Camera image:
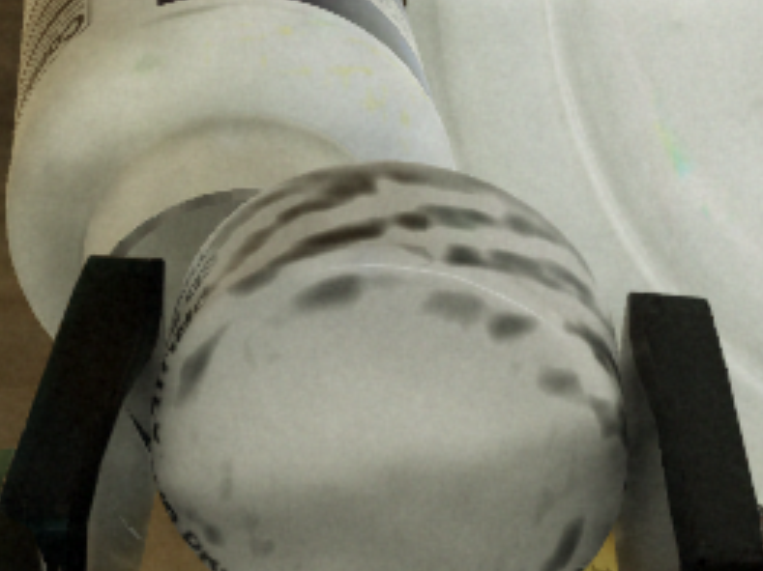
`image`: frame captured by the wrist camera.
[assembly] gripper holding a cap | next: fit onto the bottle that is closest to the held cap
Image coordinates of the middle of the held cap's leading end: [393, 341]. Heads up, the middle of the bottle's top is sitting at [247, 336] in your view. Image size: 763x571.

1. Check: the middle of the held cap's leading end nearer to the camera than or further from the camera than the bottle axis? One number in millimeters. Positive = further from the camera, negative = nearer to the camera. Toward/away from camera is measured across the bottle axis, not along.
-1

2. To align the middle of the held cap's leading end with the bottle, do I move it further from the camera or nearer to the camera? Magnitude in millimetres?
Further, 1 mm

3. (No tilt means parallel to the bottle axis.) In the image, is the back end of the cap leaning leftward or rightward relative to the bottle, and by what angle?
Leftward, 10°

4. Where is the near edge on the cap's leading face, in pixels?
[364, 150]

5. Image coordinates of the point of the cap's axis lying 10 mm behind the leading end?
[388, 410]

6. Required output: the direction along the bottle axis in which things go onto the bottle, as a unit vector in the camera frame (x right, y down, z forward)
[-0.09, -0.37, 0.92]

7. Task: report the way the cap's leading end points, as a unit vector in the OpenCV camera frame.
[0.09, -0.38, 0.92]

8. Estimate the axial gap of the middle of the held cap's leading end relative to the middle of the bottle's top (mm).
7 mm

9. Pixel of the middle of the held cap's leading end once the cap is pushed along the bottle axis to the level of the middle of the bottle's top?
[384, 299]

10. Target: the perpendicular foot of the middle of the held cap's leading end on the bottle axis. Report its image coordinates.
[252, 379]
